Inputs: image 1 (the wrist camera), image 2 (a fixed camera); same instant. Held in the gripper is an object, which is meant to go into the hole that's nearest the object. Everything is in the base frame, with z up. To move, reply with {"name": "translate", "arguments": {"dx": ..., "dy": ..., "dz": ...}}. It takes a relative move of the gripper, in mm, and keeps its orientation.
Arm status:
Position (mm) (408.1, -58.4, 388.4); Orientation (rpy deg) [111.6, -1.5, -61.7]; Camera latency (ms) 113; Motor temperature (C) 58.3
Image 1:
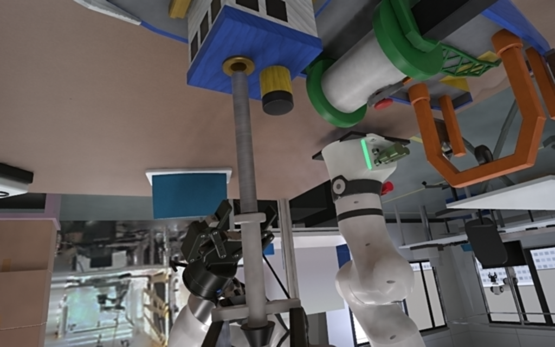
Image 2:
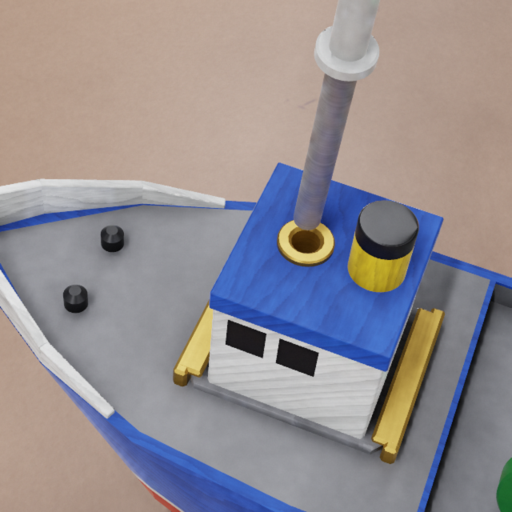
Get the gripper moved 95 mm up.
{"name": "translate", "arguments": {"dx": 0.0, "dy": 0.0, "dz": 95.0}}
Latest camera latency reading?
113 ms
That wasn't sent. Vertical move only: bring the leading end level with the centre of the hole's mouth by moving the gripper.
{"name": "translate", "arguments": {"dx": 0.0, "dy": 0.0, "dz": -4.5}}
